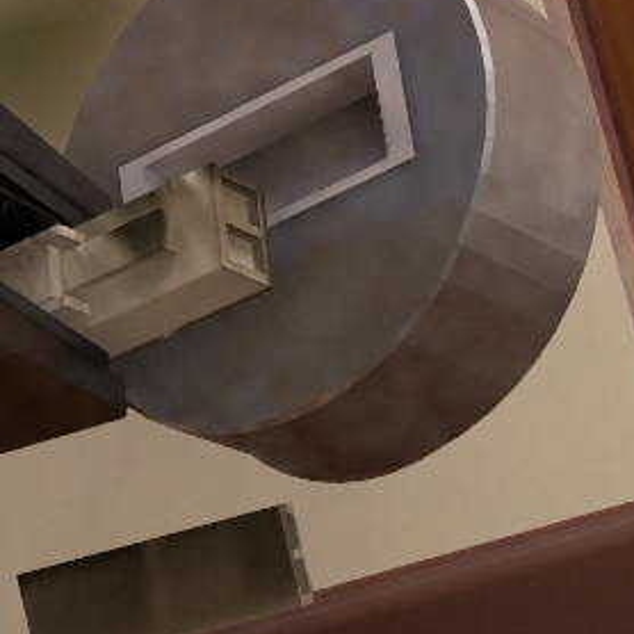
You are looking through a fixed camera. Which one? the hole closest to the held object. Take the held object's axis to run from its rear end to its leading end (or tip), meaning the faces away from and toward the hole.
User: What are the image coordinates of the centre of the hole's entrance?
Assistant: [262, 162]
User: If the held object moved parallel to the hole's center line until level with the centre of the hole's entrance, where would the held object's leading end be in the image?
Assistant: [218, 316]
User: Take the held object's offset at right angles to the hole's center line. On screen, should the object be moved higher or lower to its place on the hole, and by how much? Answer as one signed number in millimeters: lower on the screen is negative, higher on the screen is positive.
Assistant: +15.6 mm
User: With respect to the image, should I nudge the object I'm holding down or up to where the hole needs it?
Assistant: up
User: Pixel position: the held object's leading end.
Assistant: [152, 290]
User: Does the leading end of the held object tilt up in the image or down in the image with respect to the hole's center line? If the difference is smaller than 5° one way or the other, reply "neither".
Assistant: neither
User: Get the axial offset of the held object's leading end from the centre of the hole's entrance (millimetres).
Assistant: 9.8
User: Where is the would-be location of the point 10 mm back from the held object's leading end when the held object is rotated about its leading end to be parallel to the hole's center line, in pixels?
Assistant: [80, 261]
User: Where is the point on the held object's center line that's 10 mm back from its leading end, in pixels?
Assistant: [80, 260]
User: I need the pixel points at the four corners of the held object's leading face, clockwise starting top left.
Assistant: [36, 292], [262, 186], [274, 288], [43, 392]
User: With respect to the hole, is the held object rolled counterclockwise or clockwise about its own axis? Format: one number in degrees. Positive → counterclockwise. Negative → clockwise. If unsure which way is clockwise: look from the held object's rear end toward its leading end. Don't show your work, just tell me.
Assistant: -1.2
